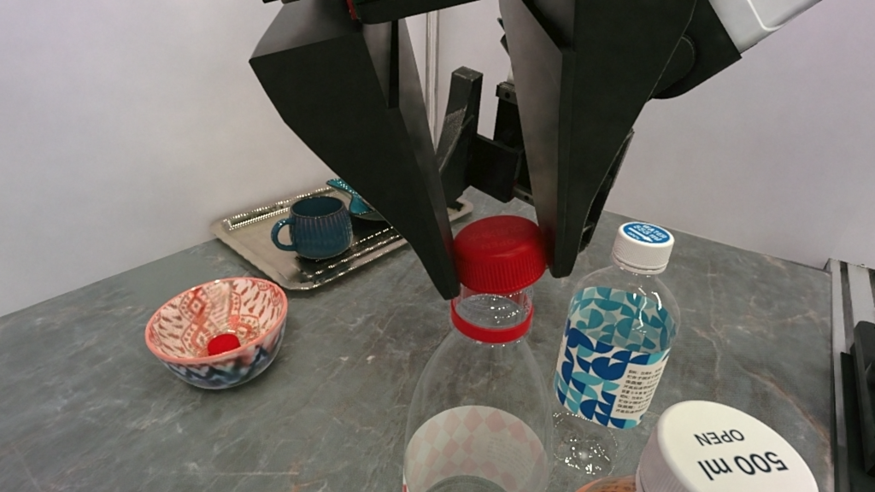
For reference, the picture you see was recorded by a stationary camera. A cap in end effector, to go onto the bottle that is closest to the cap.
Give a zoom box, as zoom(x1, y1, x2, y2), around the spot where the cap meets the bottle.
zoom(430, 190, 570, 330)
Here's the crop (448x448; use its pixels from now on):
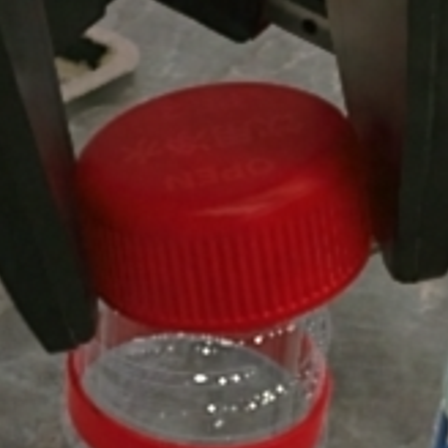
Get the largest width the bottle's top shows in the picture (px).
236
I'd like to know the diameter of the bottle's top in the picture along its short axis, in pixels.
128
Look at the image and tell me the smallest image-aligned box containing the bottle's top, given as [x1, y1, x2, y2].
[90, 213, 325, 342]
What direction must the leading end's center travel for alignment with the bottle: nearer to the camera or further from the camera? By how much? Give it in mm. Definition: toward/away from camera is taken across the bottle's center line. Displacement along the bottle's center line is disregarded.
1 mm further
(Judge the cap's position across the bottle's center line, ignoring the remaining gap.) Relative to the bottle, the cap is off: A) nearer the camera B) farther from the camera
A
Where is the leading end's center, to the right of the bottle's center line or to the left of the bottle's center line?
right
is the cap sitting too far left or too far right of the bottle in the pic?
too far right
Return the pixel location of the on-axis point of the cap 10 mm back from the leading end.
(213, 163)
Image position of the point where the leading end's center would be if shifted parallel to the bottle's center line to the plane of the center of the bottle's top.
(223, 281)
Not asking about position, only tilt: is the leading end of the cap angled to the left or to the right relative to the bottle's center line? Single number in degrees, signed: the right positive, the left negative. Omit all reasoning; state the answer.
13
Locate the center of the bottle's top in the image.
(206, 273)
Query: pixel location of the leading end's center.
(227, 248)
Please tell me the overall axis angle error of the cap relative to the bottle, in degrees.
13
